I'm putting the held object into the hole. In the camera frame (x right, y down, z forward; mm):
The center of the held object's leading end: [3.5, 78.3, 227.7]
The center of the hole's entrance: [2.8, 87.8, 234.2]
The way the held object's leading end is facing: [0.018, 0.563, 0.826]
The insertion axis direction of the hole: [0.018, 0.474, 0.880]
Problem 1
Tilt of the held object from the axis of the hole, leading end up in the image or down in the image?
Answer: Down
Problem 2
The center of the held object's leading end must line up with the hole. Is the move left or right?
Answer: Left
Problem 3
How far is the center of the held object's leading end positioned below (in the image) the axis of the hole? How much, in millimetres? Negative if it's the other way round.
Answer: -5.3
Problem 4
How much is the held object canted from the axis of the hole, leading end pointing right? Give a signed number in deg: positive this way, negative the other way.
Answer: 0
